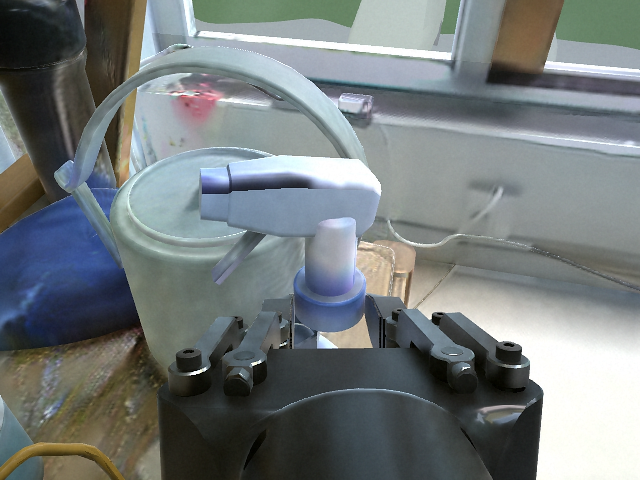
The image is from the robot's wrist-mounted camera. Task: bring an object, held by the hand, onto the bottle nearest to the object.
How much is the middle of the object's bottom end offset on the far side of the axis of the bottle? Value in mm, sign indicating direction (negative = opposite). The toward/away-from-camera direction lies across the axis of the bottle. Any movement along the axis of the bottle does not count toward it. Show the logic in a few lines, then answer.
Lower end at (329, 307), bottle at (291, 324)
Gap along the axis ≈ 10.0 mm
Pushed straight on, it lands at (328, 321)
Its miss has a component of 2.6 px to the far side
Scale that way ≈ 1.64 px/mm
Offset = 2.6 / 1.64 = 1.6 mm
So: 1.6

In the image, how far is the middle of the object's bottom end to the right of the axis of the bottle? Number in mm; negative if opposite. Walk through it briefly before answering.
Lower end at (329, 307), bottle at (291, 324)
Gap along the axis ≈ 10.0 mm
Pushed straight on, it lands at (328, 321)
Its miss has a component of 36.8 px right
Scale that way ≈ 2.13 px/mm
Offset = 36.8 / 2.13 = 17.3 mm
So: 17.3

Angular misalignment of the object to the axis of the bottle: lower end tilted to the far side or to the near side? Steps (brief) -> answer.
Lower end at (329, 307)
50 mm back along its center line: (331, 214)
If it were straight, that would be at (332, 220)
The difference has a component of 6.8 px to the far side
At about 1.53 px/mm, that's 6.8 / 1.53 = 4.4 mm
Its back end leans asin(4.4 / 50) = 5° that way, so its lower end points to the near side
So: Near side

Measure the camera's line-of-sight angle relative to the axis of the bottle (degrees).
41
